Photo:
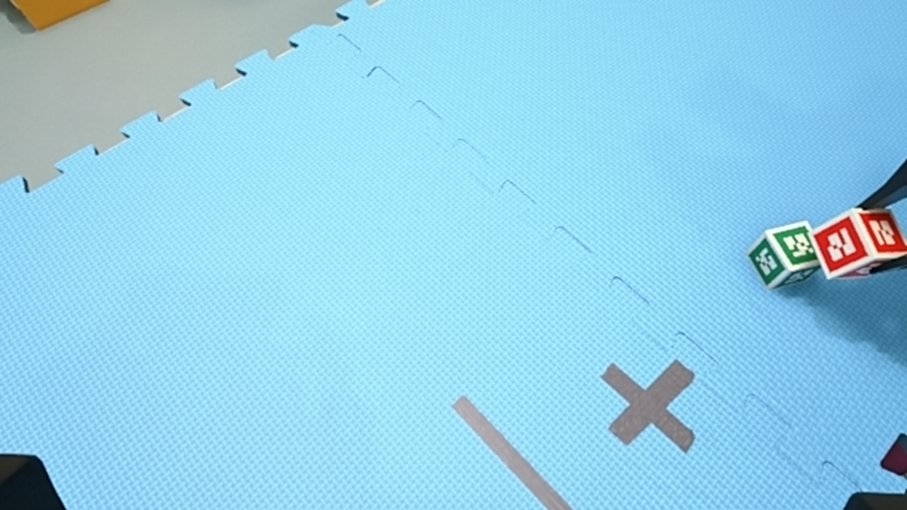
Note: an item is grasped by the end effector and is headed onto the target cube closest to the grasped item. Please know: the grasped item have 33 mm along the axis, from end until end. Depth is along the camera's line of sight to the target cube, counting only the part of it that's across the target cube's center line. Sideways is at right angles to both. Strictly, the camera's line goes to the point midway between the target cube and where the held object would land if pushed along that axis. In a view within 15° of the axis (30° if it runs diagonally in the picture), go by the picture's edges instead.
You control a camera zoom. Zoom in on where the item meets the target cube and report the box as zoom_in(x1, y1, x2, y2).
zoom_in(697, 160, 907, 370)
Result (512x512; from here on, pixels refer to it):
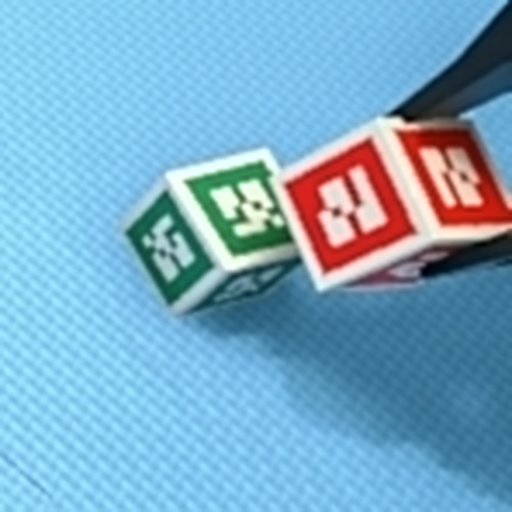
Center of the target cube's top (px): (247, 207)
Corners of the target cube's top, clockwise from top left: (165, 172), (266, 147), (332, 244), (228, 271)
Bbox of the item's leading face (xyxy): [267, 176, 410, 292]
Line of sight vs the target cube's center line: 42.8°
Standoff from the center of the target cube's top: 0.0200 m
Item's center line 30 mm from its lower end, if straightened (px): (412, 173)
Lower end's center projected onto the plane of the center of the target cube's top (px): (295, 267)

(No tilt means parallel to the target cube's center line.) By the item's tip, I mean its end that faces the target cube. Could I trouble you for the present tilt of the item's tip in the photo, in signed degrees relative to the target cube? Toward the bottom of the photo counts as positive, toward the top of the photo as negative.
-12.1°

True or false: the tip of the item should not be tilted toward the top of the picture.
True

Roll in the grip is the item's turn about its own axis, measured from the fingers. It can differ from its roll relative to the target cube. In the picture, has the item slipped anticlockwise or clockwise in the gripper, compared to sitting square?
clockwise

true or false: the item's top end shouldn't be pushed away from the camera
true

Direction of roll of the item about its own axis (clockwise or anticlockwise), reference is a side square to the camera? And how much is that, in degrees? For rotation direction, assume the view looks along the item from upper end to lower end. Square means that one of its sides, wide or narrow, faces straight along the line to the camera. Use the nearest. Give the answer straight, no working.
Clockwise, 16.5°

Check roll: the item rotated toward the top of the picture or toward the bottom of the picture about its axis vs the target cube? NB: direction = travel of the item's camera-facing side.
Up

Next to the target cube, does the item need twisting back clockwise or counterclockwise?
counterclockwise
